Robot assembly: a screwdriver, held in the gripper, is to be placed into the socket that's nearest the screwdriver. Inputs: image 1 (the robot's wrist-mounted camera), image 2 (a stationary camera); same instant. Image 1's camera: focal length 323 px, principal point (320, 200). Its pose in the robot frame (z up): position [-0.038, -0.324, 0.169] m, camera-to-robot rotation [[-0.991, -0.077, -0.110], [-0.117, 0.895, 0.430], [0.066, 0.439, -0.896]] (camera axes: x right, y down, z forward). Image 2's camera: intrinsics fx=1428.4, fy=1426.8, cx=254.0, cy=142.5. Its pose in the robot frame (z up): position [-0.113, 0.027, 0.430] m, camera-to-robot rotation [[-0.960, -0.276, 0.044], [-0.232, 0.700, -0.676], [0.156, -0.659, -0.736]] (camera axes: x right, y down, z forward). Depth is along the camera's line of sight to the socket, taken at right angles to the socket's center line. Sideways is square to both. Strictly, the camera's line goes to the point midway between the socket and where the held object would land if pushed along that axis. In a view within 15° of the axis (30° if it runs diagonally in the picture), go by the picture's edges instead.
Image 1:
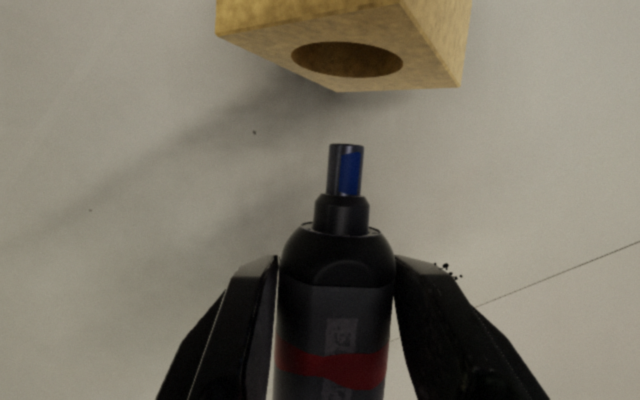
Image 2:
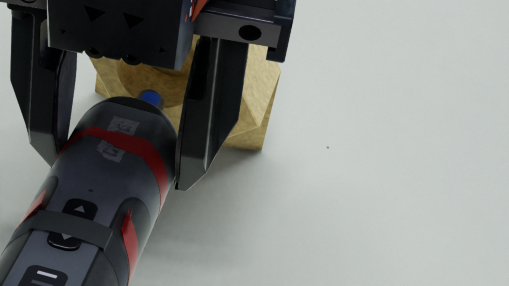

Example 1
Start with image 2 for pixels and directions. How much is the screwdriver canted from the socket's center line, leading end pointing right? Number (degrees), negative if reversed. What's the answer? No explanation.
-1

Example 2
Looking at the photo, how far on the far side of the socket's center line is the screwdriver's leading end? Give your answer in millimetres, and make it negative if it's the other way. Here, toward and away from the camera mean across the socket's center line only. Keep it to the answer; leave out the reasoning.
1

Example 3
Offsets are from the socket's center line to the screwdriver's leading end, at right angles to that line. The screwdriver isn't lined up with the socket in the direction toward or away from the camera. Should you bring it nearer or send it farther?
Nearer

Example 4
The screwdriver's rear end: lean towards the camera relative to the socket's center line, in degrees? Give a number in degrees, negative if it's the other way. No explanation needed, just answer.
0

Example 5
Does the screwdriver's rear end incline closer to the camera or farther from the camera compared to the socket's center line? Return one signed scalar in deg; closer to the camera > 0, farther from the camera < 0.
0

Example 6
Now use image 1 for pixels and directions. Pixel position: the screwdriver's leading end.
(346, 144)

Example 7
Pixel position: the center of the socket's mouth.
(346, 62)

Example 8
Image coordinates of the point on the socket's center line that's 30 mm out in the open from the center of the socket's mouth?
(336, 171)

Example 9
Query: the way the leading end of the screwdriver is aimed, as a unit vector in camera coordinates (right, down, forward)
[0.07, -0.99, -0.12]

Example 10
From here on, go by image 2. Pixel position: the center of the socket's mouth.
(158, 68)

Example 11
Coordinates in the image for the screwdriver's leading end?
(149, 102)

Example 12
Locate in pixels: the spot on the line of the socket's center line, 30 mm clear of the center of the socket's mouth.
(137, 105)

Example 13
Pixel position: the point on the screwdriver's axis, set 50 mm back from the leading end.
(114, 172)

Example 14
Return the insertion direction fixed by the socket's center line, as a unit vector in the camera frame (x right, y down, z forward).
[0.17, -0.45, 0.88]

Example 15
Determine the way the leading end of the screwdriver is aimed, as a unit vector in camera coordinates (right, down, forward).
[0.15, -0.45, 0.88]

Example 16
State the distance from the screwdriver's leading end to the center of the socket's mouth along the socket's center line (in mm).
22 mm

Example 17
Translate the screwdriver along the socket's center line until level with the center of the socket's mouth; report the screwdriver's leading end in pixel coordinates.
(164, 76)

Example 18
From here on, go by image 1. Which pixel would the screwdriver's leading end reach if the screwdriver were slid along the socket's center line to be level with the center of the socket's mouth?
(354, 65)
